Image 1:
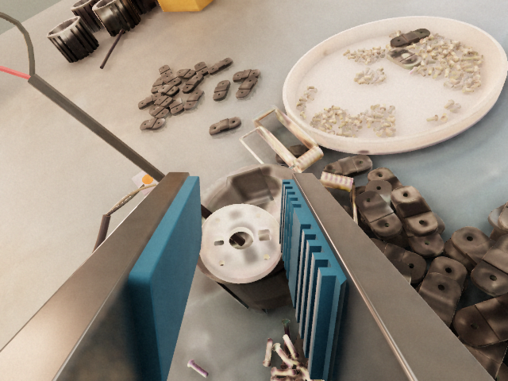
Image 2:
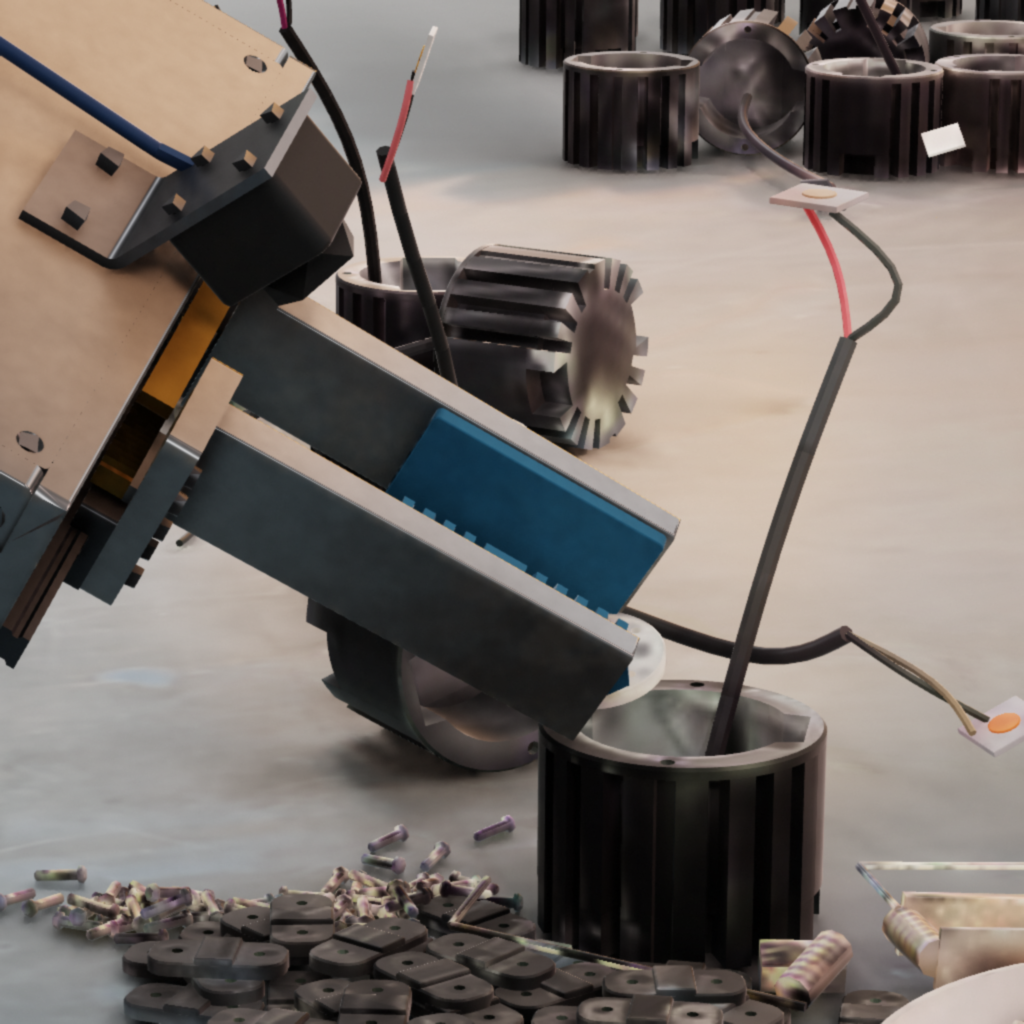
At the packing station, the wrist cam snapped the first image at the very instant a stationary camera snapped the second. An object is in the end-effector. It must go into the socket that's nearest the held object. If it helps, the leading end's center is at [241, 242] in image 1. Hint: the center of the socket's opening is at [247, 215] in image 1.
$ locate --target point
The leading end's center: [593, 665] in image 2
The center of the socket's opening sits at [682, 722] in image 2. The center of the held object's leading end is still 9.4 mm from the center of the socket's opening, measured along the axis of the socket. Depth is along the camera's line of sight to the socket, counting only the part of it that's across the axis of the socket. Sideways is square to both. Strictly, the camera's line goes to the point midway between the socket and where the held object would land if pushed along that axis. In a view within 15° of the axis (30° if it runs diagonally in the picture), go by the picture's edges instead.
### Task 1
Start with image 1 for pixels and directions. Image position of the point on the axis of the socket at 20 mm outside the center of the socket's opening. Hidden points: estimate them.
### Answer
[227, 182]
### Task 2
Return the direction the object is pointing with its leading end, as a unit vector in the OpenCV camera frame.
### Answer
[-0.03, 0.62, 0.79]
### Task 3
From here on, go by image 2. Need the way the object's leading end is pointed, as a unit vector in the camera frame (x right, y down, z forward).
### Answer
[0.08, 0.82, 0.56]
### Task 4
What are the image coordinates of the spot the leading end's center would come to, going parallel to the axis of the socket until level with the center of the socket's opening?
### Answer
[593, 716]
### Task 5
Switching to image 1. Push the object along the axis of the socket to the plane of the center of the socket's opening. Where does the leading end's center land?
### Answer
[250, 255]
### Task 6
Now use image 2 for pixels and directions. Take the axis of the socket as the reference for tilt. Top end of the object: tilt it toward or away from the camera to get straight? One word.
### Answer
away
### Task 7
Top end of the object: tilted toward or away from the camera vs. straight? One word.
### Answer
toward
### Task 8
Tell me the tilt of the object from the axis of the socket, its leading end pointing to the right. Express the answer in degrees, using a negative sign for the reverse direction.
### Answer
4
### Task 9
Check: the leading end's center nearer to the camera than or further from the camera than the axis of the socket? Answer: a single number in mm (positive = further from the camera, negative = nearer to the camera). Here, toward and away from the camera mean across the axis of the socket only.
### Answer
2.4
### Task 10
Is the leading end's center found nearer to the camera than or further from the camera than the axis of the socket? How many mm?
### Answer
further, 2.4 mm
